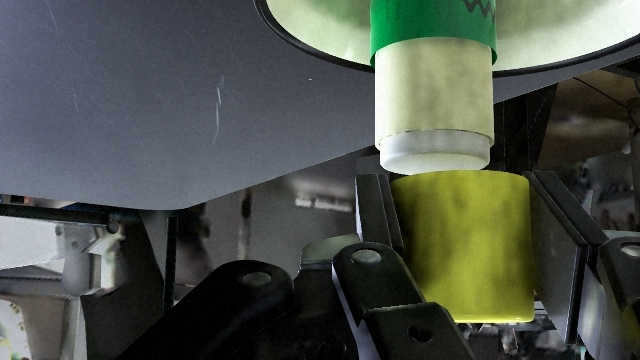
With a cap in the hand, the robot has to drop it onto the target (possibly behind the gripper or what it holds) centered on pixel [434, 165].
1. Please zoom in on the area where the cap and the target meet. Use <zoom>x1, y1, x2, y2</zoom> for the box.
<zoom>290, 40, 610, 360</zoom>
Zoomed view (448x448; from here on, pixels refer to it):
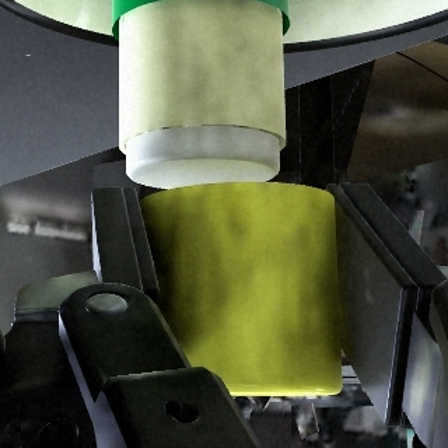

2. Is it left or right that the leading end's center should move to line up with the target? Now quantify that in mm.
Left, 5 mm

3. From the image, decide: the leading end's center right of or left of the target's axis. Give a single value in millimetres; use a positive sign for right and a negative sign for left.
5

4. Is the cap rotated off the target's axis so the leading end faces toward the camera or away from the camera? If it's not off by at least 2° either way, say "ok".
ok

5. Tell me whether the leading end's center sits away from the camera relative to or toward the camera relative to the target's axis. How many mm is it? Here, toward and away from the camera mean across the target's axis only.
Toward, 4 mm

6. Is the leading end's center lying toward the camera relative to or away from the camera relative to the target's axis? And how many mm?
Toward, 4 mm

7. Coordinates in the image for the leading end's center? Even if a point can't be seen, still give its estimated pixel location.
[235, 201]

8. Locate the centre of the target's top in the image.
[202, 176]

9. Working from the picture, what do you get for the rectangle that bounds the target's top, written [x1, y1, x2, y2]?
[126, 158, 280, 192]

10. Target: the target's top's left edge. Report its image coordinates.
[125, 177]

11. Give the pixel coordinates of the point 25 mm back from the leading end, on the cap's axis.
[239, 362]

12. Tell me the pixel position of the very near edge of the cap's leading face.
[236, 181]

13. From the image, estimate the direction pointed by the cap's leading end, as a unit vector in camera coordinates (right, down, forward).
[0.01, -0.98, 0.20]

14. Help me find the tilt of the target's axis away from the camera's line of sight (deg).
77°

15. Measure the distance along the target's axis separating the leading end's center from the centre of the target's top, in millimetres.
5 mm

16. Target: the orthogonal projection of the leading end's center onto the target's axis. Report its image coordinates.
[202, 207]

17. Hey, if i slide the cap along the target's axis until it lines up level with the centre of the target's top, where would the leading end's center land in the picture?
[234, 169]
